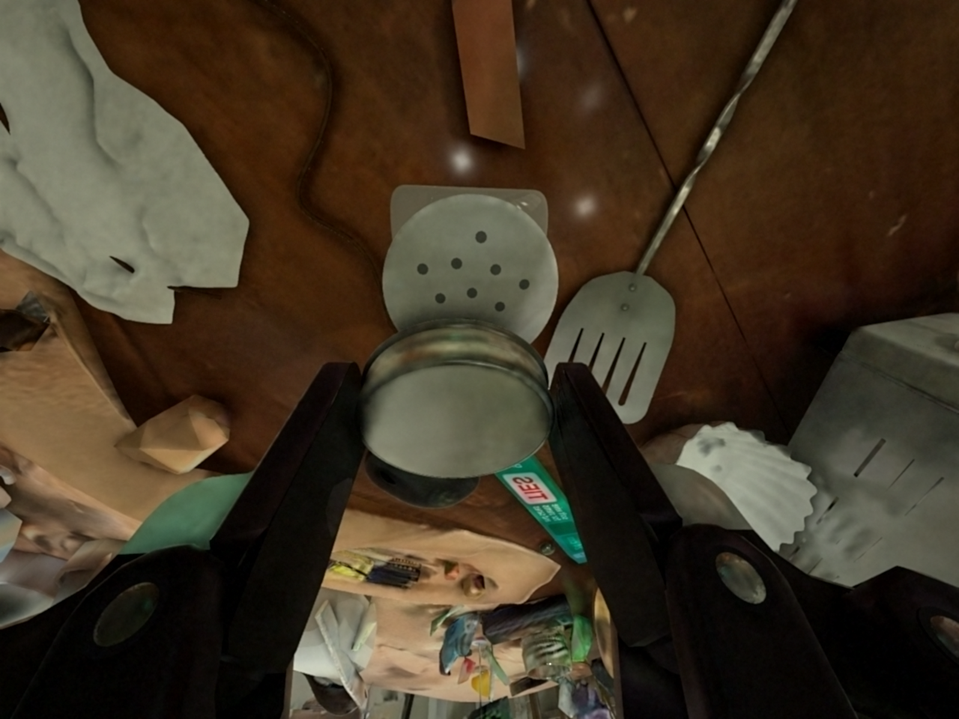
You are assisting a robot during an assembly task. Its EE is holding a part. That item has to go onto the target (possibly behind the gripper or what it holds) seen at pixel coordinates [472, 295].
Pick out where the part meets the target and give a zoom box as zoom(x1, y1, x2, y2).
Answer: zoom(130, 50, 620, 540)
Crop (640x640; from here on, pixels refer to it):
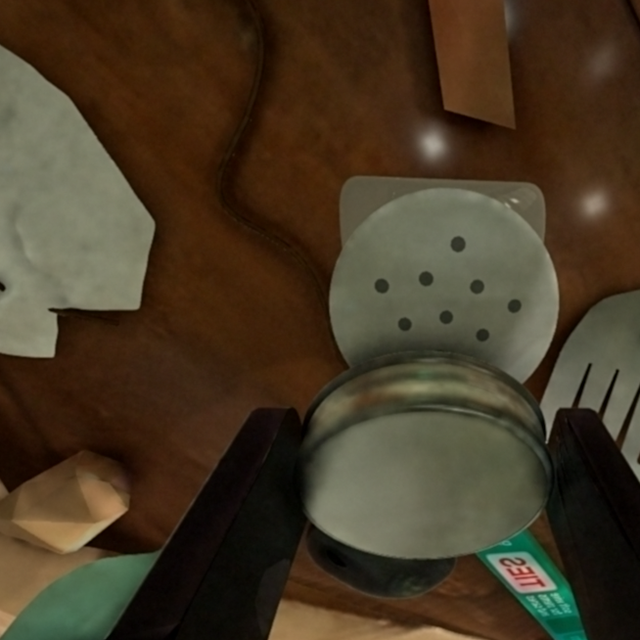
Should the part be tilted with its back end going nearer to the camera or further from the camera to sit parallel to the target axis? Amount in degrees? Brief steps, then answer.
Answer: Leading end at [427, 449]
10 mm back along its center line: [426, 494]
If it were straight, that would be at [426, 486]
The difference has a component of 8.7 px further from the camera
At about 4.48 px/mm, that's 8.7 / 4.48 = 1.9 mm
Its back end leans asin(1.9 / 10) = 11° that way, so its leading end points nearer to the camera
Answer: nearer, 11 deg
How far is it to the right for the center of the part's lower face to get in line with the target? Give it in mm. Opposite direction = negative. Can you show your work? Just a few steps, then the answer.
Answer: Leading end at [427, 449], target at [446, 320]
Gap along the axis ≈ 5.4 mm
Pushed straight on, it lands at [427, 433]
Its miss has a component of 20.9 px to the left
Scale that way ≈ 5.41 px/mm
Offset = 20.9 / 5.41 = 3.9 mm
Answer: 3.9
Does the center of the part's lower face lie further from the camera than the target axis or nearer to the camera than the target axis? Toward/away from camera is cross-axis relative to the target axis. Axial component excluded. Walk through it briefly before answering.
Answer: Leading end at [427, 449], target at [446, 320]
Gap along the axis ≈ 5.4 mm
Pushed straight on, it lands at [427, 433]
Its miss has a component of 111.4 px further from the camera
Scale that way ≈ 4.83 px/mm
Offset = 111.4 / 4.83 = 23.1 mm
Answer: further
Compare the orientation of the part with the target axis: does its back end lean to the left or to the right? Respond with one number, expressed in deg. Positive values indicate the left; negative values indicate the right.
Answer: 0
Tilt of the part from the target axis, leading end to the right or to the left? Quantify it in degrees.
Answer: 0 deg
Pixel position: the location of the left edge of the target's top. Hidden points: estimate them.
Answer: [328, 321]
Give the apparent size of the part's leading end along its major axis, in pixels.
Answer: 242 px
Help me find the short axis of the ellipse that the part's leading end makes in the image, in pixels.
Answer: 165 px
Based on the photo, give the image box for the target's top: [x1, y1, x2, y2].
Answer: [327, 187, 560, 417]
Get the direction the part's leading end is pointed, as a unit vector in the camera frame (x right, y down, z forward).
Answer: [-0.05, -0.66, 0.75]
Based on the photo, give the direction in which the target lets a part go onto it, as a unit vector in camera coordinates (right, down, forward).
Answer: [-0.06, -0.51, 0.86]
